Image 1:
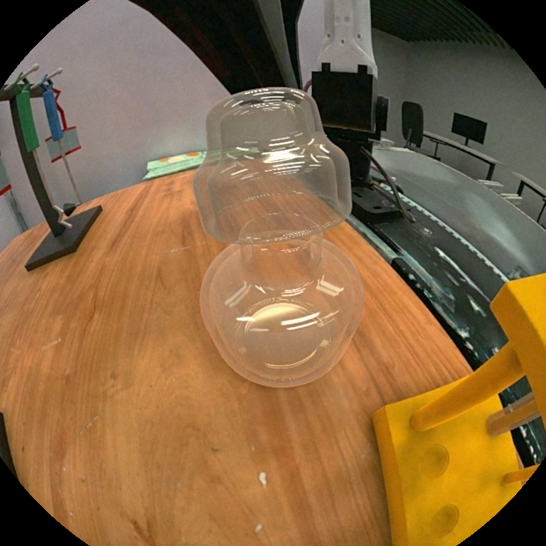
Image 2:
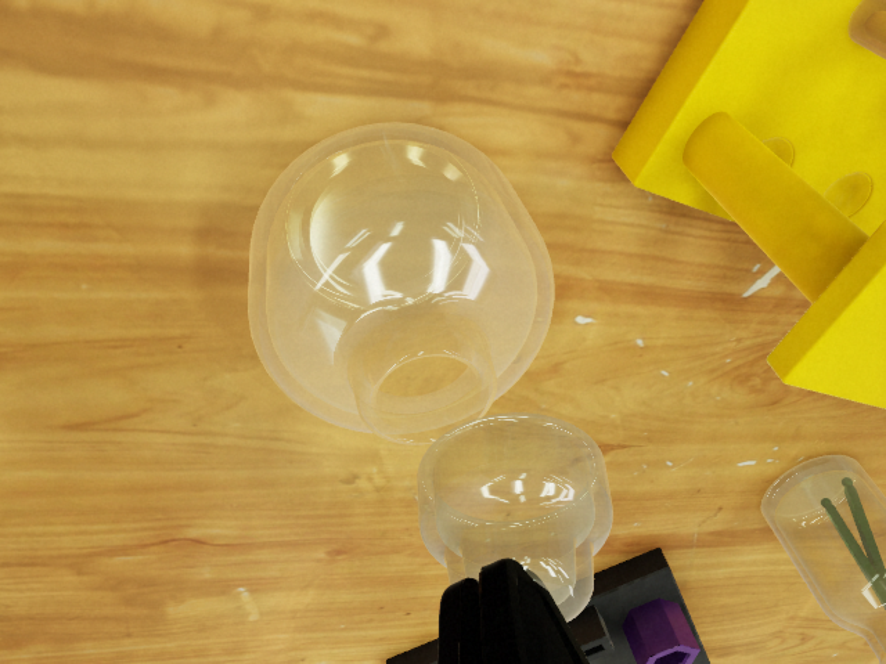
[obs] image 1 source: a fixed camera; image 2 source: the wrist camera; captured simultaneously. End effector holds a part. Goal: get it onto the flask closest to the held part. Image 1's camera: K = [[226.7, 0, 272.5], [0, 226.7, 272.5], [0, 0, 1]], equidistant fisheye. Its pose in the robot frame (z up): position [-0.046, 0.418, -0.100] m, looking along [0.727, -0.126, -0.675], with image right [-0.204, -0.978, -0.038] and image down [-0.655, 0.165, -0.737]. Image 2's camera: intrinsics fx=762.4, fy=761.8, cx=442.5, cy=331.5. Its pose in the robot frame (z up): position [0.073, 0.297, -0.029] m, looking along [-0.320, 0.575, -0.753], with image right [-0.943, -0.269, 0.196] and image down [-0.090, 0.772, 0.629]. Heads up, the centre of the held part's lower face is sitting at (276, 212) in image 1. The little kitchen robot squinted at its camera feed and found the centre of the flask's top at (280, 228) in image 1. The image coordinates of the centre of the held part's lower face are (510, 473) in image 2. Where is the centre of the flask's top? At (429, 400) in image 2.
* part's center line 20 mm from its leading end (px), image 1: (264, 136)
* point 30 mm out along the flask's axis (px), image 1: (278, 146)
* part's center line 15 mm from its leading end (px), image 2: (516, 534)
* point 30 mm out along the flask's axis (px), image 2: (459, 514)
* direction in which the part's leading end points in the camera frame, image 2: [-0.01, -0.66, 0.75]
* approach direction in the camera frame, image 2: [-0.20, -0.63, 0.75]
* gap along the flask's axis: 15 mm
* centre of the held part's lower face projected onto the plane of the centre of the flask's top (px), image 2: (492, 420)
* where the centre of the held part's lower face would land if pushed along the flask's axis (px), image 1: (277, 257)

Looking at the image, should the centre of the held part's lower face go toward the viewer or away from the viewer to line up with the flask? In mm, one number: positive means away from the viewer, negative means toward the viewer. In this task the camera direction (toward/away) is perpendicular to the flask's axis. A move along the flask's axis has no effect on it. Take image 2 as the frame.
-12

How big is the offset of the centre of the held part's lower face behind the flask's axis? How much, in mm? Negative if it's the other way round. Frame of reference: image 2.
12

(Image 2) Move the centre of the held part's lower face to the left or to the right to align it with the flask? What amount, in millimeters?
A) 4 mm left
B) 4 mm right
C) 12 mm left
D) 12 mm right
C

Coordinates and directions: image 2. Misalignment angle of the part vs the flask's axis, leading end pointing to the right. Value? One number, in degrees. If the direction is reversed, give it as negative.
11

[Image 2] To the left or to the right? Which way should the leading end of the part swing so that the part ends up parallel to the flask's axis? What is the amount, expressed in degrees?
11 degrees left
